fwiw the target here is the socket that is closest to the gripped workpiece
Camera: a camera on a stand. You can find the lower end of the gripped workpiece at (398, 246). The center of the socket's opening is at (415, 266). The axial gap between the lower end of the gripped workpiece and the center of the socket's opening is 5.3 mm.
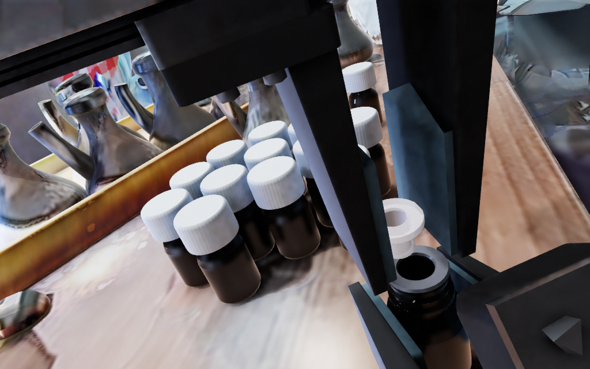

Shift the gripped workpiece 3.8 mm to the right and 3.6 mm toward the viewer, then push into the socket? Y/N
No. Tilt the gripped workpiece's tail end 5° away from the viewer, pivoting on its bottom. Then make that move, and guide it straight in.
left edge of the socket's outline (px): (397, 268)
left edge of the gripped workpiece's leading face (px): (381, 249)
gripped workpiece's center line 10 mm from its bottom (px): (394, 222)
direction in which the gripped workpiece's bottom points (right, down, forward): [0.28, 0.79, 0.55]
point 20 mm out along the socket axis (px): (405, 213)
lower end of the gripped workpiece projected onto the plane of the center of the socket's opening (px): (401, 259)
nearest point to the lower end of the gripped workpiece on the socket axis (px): (413, 253)
